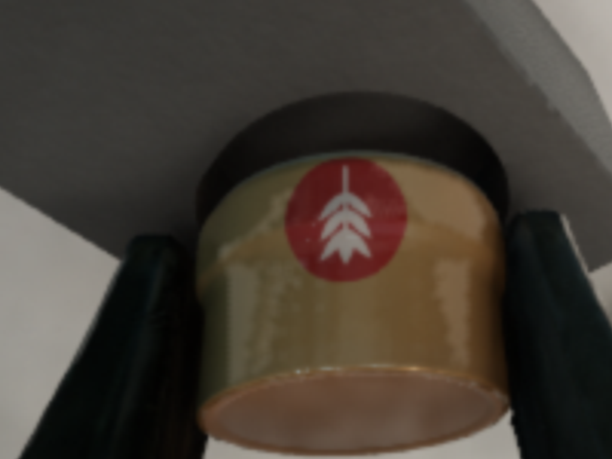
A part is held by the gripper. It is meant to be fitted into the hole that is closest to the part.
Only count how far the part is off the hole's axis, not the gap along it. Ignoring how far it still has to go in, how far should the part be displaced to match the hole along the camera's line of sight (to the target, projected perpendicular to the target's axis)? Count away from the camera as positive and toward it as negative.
+1.6 mm
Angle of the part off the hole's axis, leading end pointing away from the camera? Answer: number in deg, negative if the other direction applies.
-12.4
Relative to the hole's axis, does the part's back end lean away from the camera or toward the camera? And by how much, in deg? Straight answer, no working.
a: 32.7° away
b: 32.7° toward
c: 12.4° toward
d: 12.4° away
d
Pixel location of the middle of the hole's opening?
(355, 212)
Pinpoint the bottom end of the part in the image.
(353, 228)
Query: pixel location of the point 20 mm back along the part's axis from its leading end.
(355, 406)
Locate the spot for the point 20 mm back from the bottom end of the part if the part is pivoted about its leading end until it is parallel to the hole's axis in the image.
(356, 388)
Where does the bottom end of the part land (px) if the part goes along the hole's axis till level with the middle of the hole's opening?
(352, 203)
